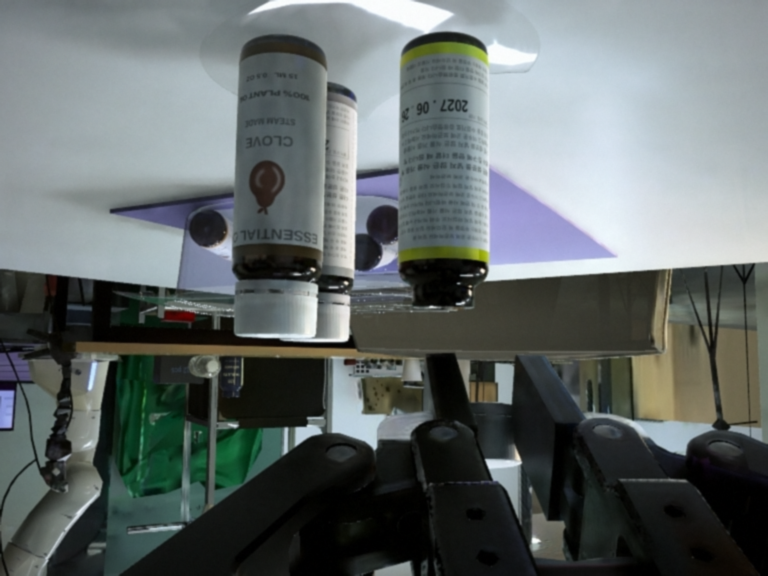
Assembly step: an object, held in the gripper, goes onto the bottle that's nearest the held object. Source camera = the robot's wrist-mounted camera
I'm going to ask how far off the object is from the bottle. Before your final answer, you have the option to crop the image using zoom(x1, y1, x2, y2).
zoom(370, 290, 560, 480)
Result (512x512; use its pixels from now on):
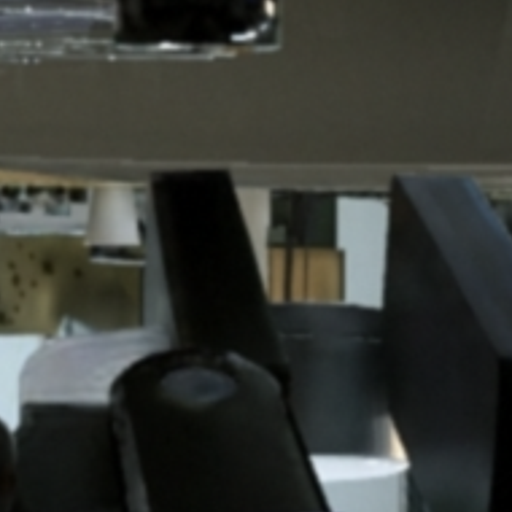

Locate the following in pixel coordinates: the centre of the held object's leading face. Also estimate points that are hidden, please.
(289, 322)

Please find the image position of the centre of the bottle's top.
(197, 46)

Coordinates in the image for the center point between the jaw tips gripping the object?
(302, 276)

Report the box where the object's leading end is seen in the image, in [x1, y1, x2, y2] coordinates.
[177, 300, 403, 341]

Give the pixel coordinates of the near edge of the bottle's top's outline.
(194, 39)

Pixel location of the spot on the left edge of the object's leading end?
(176, 324)

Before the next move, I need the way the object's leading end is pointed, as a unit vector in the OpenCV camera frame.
[0.00, -0.94, 0.35]

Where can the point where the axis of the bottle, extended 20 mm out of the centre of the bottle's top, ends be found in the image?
(196, 257)

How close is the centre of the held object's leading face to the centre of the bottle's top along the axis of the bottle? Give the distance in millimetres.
26 mm

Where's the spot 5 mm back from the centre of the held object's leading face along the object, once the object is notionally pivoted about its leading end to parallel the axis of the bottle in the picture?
(289, 375)

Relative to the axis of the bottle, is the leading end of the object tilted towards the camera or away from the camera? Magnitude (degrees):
14 degrees away

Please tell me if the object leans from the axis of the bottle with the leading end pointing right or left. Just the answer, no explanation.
left

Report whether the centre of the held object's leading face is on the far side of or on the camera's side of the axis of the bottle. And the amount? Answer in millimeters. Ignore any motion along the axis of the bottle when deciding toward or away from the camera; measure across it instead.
Hard to tell from this view: somewhere between 4 mm to the camera's side and 9 mm to the far side. I'd look again from closer, or from another side.
